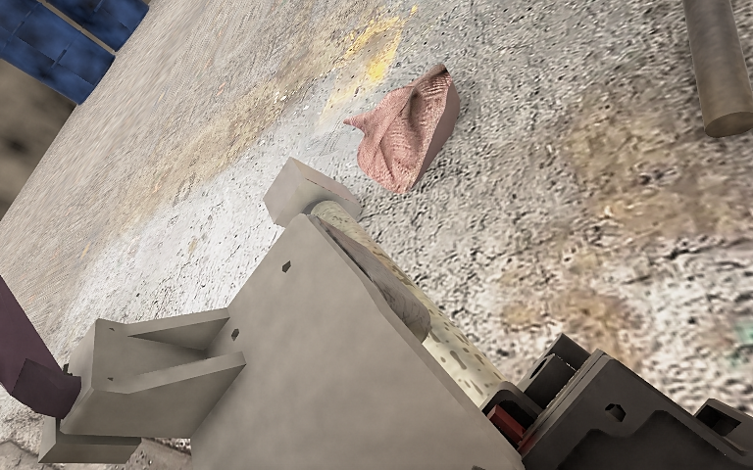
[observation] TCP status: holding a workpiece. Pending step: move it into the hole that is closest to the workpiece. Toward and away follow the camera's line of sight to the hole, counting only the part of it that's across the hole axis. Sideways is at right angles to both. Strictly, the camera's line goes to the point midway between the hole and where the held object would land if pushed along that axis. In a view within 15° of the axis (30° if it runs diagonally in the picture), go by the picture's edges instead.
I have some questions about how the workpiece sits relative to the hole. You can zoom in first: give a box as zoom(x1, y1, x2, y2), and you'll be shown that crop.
zoom(280, 170, 380, 270)
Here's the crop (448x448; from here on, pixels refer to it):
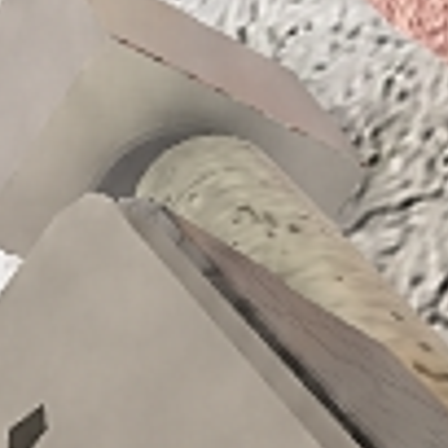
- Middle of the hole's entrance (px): (170, 203)
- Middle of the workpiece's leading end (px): (210, 211)
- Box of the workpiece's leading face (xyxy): [131, 134, 286, 285]
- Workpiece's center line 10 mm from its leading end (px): (222, 227)
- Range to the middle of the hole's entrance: 37.0 cm
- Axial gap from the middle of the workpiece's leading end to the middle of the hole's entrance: 11.1 mm
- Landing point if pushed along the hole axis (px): (193, 185)

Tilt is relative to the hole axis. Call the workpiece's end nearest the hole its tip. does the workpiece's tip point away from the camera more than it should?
yes

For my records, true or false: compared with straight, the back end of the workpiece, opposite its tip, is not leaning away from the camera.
True

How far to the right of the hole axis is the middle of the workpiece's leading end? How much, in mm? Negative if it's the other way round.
6.3

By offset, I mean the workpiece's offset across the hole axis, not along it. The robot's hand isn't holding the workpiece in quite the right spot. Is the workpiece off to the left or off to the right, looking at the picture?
It's off to the right.

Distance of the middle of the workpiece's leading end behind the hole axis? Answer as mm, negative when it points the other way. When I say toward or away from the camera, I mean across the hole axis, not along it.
-1.1

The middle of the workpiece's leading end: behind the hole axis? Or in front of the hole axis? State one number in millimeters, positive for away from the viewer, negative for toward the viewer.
-1.1
